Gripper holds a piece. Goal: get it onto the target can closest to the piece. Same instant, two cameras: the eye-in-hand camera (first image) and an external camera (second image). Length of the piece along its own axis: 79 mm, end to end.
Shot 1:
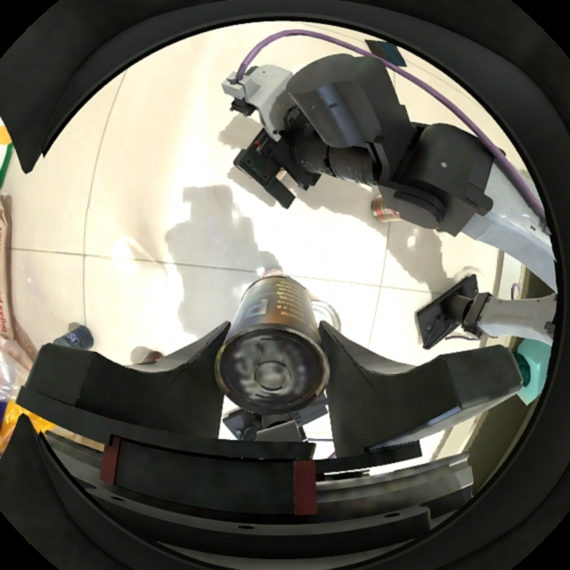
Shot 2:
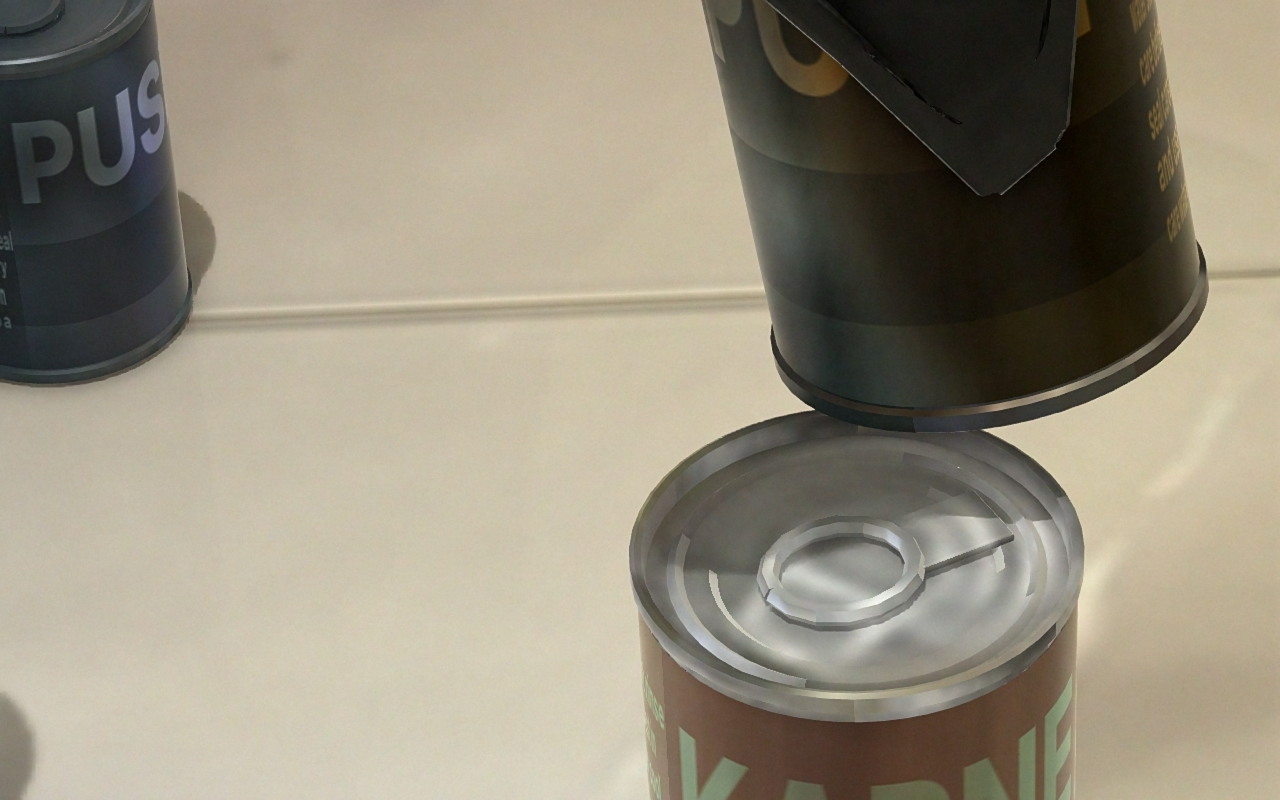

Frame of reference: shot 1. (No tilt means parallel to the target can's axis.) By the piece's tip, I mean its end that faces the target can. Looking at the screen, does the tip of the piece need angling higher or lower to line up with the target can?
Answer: Lower

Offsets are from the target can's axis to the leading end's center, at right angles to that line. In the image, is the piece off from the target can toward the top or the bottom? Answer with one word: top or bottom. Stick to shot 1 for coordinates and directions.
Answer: top

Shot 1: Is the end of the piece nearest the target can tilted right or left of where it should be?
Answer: right

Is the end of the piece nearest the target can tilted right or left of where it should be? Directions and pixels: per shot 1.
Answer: right

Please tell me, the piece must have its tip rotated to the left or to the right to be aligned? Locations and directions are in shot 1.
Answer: To the left.

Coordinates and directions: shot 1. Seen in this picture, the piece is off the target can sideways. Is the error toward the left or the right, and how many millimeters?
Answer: Toward the left, 29 mm

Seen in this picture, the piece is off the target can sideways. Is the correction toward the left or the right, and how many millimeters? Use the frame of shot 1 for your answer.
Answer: Toward the right, 29 mm
